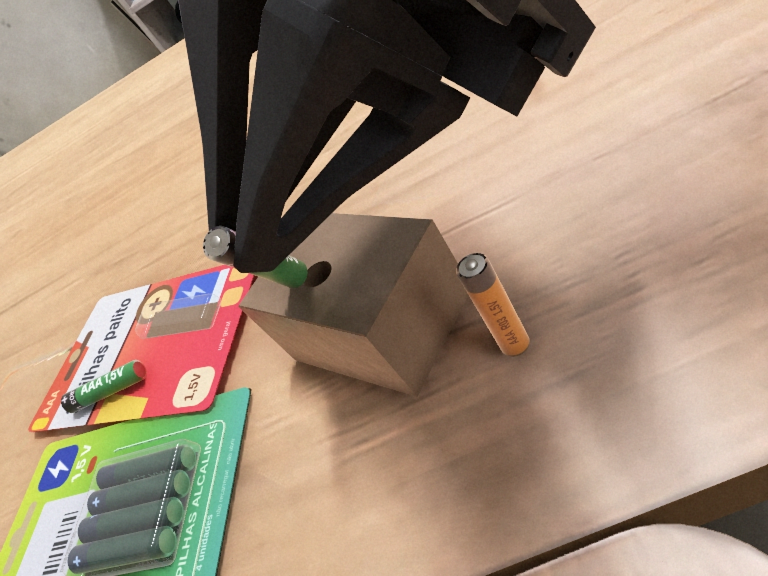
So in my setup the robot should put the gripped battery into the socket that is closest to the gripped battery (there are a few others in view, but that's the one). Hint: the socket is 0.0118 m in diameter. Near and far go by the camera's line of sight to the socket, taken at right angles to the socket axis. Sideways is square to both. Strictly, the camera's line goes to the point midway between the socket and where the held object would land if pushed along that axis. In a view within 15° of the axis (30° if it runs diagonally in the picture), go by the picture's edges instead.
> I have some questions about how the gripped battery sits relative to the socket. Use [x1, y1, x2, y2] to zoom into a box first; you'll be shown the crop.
[250, 240, 360, 350]
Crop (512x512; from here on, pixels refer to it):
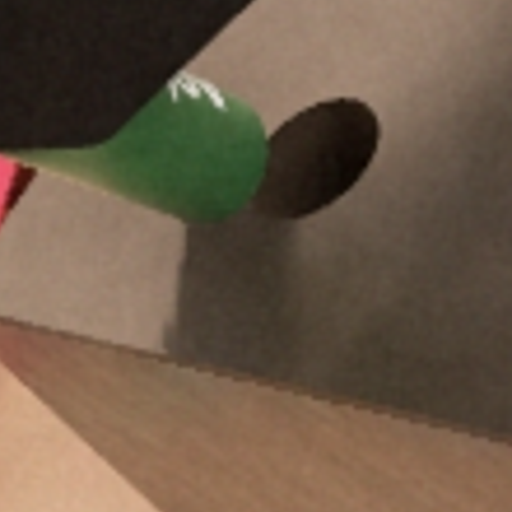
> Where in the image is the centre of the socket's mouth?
[312, 158]
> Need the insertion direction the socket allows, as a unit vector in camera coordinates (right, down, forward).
[0.44, 0.60, 0.67]
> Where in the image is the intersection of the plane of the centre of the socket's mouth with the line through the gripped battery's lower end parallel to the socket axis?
[245, 196]
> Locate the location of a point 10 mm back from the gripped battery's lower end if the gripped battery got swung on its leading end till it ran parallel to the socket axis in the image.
[138, 75]
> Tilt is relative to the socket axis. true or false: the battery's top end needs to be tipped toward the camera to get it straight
false
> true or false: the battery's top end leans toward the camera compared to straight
true
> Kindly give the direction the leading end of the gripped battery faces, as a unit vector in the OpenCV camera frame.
[0.38, 0.19, 0.90]
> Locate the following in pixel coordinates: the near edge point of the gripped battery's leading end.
[255, 198]
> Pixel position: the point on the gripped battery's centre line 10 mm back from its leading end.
[140, 130]
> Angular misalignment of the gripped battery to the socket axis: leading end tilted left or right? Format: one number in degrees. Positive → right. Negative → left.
14
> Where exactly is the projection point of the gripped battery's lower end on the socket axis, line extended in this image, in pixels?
[280, 120]
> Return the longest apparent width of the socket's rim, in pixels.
154 px
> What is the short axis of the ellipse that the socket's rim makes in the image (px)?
93 px
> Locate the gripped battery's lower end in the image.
[212, 159]
